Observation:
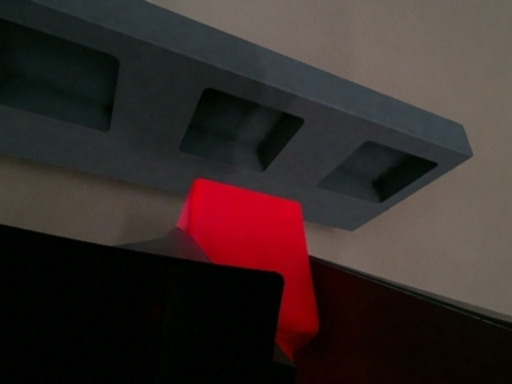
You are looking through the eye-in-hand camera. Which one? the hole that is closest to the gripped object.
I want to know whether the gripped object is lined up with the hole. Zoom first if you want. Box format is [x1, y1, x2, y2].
[130, 20, 380, 270]
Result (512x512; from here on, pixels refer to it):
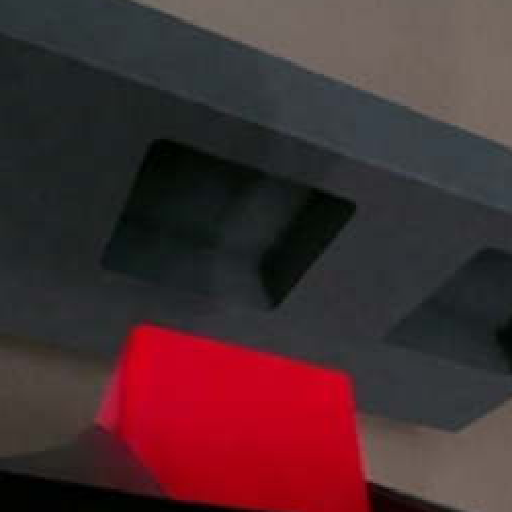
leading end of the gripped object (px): (210, 418)
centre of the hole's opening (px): (222, 238)
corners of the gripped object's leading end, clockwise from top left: (133, 319), (354, 374), (268, 493), (80, 458)
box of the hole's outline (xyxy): [97, 134, 362, 314]
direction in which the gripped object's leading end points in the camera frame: [-0.04, -0.72, 0.69]
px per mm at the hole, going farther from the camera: 4.0
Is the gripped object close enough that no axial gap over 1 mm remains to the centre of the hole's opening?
no
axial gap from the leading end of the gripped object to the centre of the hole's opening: 31.3 mm
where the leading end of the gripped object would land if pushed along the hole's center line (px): (219, 245)
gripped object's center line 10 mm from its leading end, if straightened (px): (206, 485)
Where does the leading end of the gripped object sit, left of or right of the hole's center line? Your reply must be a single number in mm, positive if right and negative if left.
-0.3
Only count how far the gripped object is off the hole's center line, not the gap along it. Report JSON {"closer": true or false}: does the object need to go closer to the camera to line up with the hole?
{"closer": true}
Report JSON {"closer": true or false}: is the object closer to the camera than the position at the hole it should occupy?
{"closer": false}
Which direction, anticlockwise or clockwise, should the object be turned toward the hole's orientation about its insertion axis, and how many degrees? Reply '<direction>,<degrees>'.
clockwise,2
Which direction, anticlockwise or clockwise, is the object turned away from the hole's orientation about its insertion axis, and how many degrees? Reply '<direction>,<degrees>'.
anticlockwise,2
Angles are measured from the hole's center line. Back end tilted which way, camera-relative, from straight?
Toward the camera.
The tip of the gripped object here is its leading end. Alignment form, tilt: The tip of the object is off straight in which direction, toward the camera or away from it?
The tip is off straight by 13° away from the camera.
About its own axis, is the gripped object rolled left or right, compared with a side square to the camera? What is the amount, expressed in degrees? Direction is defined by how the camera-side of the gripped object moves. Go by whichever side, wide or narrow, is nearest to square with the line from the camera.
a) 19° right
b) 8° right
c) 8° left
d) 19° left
a
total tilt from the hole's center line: 13°
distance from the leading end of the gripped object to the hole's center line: 1.8 mm
